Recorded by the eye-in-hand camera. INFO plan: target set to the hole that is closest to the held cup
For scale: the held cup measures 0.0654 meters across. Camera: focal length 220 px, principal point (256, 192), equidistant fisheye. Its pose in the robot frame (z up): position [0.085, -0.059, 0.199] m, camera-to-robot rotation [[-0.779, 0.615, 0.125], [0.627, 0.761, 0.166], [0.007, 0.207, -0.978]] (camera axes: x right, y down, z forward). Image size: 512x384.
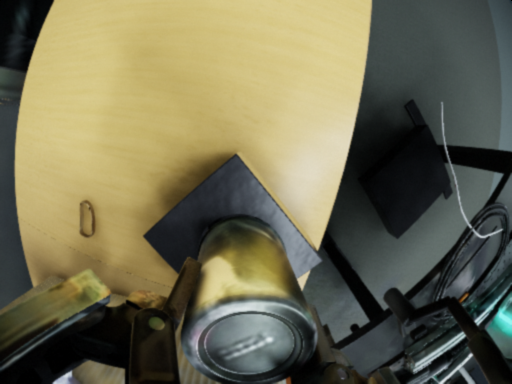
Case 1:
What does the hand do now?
Swing the held cup's tail end 4 degrees left and 9 degrees to the far side, pivoting on its leading end. Shift the held cup 1.4 mm left. Then slide it straight in.

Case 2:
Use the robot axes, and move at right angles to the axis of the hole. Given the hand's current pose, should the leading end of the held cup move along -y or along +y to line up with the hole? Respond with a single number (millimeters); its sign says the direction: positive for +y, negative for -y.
-0.7

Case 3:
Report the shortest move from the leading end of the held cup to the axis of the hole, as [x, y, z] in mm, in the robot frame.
[1.3, -0.7, 0.0]

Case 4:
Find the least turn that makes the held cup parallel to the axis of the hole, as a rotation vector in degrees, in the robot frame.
[-4, 9, 0]

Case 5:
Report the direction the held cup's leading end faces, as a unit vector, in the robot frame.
[0.16, 0.06, -0.99]
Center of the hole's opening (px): (240, 255)
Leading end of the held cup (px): (242, 260)
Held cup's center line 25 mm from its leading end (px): (243, 274)
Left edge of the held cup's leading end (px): (197, 255)
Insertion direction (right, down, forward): [-0.01, -0.21, 0.98]
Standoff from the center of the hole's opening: 8.0 mm
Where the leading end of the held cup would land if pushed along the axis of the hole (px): (242, 254)
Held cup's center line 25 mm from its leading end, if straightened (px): (240, 279)
